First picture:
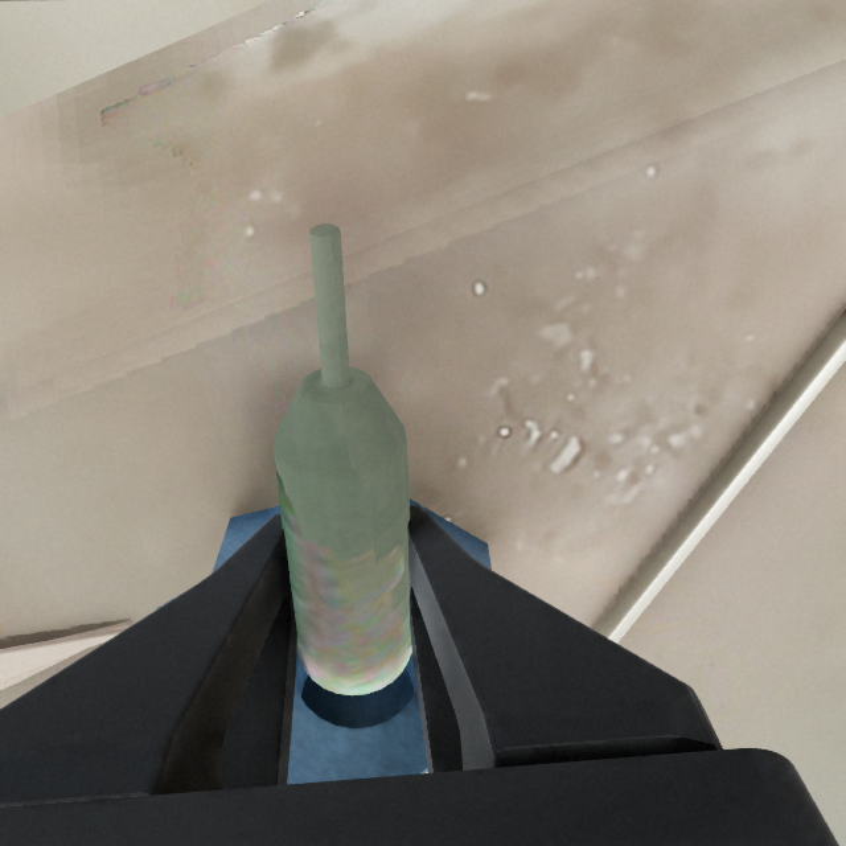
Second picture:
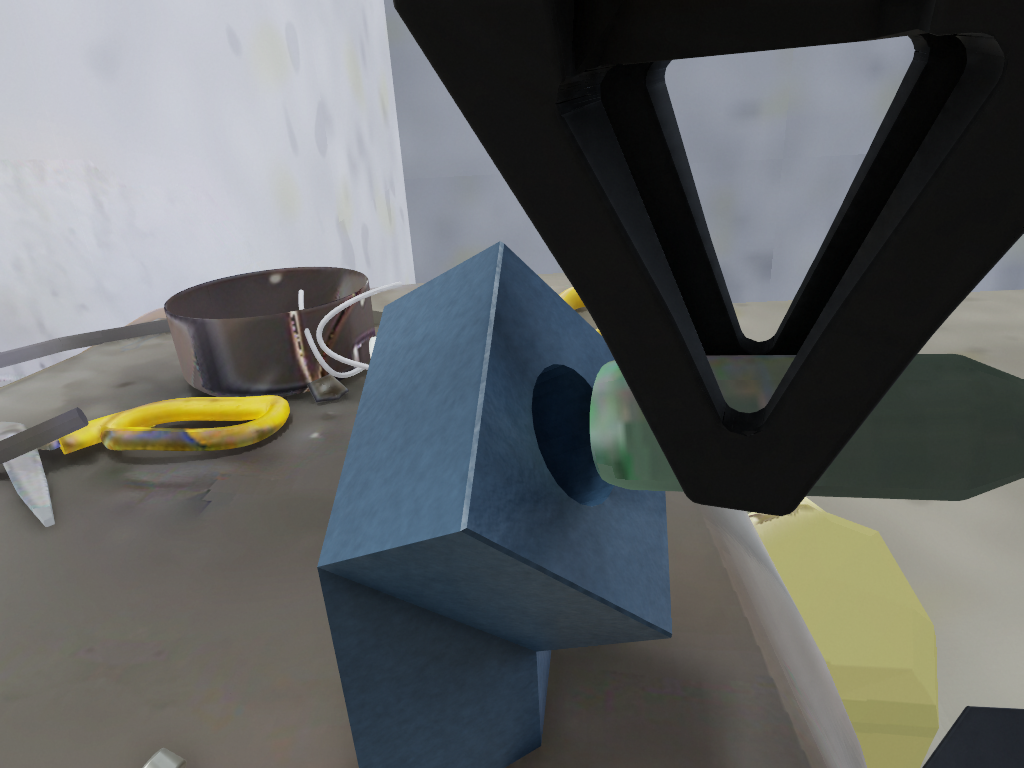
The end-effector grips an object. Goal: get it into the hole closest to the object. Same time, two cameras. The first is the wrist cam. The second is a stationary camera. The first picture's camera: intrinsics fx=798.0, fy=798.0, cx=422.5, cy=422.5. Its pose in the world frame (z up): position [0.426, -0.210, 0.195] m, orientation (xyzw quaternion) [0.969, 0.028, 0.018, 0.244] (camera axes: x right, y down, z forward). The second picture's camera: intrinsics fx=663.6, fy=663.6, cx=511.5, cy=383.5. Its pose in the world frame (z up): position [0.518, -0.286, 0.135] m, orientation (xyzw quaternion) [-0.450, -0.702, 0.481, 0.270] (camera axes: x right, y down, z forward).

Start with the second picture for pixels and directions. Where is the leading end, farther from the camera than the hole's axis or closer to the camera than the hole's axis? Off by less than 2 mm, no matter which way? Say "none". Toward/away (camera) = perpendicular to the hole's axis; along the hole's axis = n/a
none

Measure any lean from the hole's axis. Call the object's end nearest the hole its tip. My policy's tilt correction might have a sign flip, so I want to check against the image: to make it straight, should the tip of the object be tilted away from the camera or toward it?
The tip should be tilted away from the camera.

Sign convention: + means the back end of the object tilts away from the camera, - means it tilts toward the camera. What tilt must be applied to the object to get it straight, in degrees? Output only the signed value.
-10.0

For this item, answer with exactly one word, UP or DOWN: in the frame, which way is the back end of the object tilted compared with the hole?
DOWN

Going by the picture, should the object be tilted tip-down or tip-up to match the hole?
tip-down
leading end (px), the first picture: (356,650)
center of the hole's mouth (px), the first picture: (358,660)
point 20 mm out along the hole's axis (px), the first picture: (357,623)
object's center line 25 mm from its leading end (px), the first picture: (349,554)
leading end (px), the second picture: (607,422)
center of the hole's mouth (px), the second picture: (577,433)
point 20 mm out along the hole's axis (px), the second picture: (682,399)
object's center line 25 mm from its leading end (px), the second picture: (766,424)
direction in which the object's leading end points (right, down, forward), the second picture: [-0.91, 0.01, 0.42]
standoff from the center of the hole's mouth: 6 mm
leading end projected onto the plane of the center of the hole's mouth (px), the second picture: (577,431)
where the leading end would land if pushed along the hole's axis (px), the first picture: (356,661)

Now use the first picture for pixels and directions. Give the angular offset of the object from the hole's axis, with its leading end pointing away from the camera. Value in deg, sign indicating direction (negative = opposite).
-20.3

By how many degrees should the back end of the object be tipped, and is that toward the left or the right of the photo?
2.6°, toward the right.
